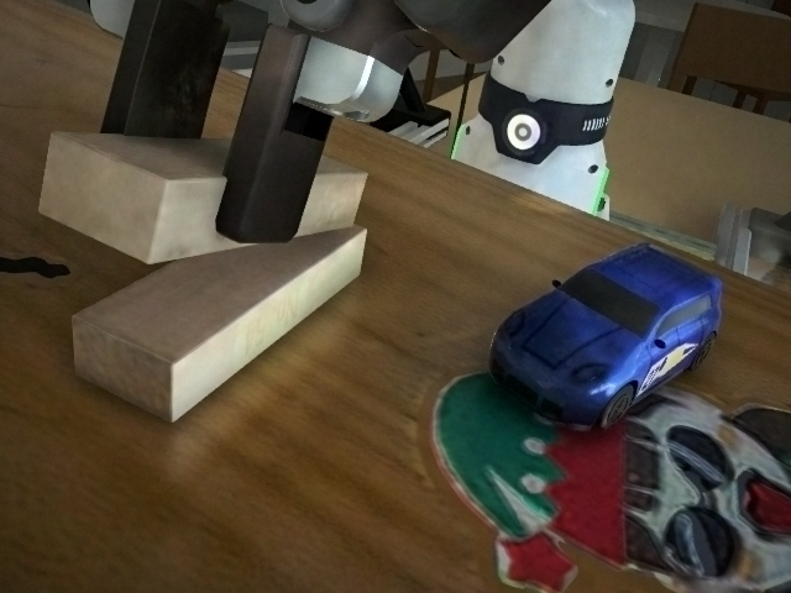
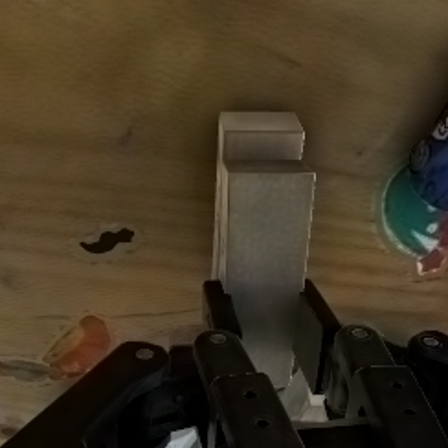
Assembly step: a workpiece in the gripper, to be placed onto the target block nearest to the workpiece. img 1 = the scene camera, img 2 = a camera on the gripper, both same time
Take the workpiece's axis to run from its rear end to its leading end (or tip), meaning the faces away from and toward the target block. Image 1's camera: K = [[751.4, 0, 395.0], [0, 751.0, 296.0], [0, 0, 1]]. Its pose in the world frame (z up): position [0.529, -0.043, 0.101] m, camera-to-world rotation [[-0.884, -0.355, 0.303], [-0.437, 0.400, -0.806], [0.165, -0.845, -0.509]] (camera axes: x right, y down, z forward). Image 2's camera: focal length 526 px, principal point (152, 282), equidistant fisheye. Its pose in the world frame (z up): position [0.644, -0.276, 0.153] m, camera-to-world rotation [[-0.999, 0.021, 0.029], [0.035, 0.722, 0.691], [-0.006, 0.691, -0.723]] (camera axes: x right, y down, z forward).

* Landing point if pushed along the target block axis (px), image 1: (222, 273)
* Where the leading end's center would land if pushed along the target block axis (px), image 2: (251, 245)
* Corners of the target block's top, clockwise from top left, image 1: (67, 315), (288, 197), (370, 228), (173, 366)
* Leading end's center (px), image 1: (225, 221)
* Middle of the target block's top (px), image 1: (242, 264)

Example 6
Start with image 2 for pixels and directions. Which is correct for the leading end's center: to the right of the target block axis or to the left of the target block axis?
Left
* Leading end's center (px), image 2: (256, 271)
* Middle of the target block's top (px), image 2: (255, 231)

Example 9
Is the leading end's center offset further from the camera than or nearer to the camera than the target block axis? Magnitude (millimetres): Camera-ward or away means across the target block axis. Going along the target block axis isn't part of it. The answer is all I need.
Further, 5.9 mm

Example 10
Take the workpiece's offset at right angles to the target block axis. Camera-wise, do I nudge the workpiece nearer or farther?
nearer

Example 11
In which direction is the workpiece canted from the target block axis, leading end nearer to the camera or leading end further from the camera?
Further

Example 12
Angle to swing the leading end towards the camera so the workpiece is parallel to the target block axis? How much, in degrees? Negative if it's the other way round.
14

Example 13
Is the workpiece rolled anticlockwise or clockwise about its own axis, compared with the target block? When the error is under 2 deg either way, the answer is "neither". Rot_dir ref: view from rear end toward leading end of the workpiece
neither
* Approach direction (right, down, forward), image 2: [0.01, -0.69, 0.72]
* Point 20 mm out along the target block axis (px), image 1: (248, 183)
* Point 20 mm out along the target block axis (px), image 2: (264, 271)
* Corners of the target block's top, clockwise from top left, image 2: (222, 130), (306, 131), (277, 308), (212, 310)
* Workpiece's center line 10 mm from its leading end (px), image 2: (262, 286)
